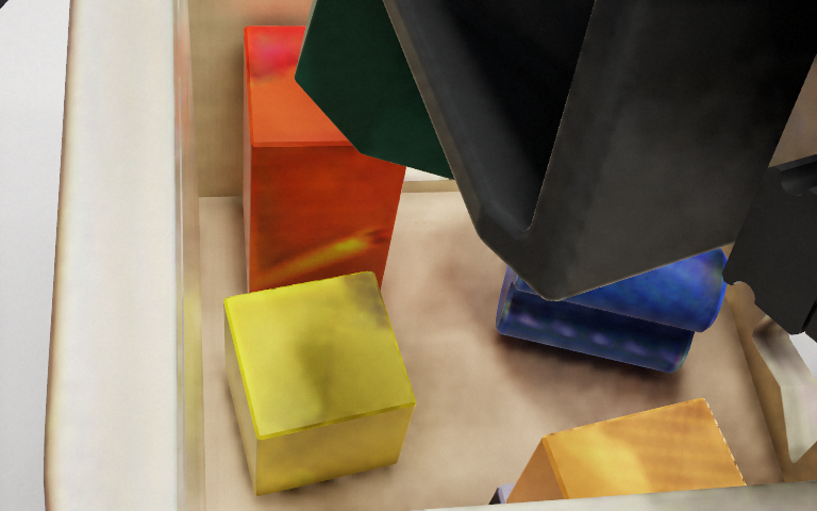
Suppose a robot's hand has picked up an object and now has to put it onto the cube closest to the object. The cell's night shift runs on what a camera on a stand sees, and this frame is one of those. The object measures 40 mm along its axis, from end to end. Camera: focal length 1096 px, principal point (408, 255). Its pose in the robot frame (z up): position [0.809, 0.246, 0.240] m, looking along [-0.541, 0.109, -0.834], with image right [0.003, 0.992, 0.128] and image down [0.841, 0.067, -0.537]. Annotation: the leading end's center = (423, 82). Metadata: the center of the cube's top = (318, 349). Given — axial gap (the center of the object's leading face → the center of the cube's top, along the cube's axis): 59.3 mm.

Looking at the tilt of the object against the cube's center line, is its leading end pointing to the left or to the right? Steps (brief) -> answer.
Leading end at (423, 82)
10 mm back along its center line: (445, 30)
If it were straight, that would be at (433, 34)
The difference has a component of 11.7 px to the right
At about 7.18 px/mm, that's 11.7 / 7.18 = 1.6 mm
Its top leans asin(1.6 / 10) = 9° that way, so its leading end points to the left
Answer: Left
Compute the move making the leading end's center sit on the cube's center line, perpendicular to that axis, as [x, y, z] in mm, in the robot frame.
[13.6, -11.3, 0.0]
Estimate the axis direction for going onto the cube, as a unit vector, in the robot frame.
[0.00, 0.00, -1.00]
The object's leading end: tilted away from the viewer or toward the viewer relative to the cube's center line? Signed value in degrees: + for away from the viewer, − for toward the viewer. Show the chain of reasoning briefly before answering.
Leading end at (423, 82)
10 mm back along its center line: (445, 30)
If it were straight, that would be at (433, 34)
The difference has a component of 7.5 px away from the viewer
At about 5.19 px/mm, that's 7.5 / 5.19 = 1.4 mm
Its top leans asin(1.4 / 10) = 8° that way, so its leading end points toward the viewer
Answer: -8
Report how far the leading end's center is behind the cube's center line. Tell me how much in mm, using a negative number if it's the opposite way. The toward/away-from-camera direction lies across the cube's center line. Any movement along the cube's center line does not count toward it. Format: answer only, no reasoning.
14.8
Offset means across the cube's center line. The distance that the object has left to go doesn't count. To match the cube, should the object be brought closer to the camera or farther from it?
Closer
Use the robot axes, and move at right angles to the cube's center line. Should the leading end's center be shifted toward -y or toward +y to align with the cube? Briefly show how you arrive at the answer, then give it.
Move to the right ≈ -9.5 mm, along [0.12, 0.99, 0.00]
Move away from the viewer ≈ -14.8 mm, along [-0.99, 0.12, 0.00]
y: -9.5 × 0.99 + -14.8 × 0.12 = -11.2 mm
Answer: -y
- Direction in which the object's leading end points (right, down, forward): [-0.30, 0.62, 0.73]
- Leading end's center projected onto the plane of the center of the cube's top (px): (380, 289)
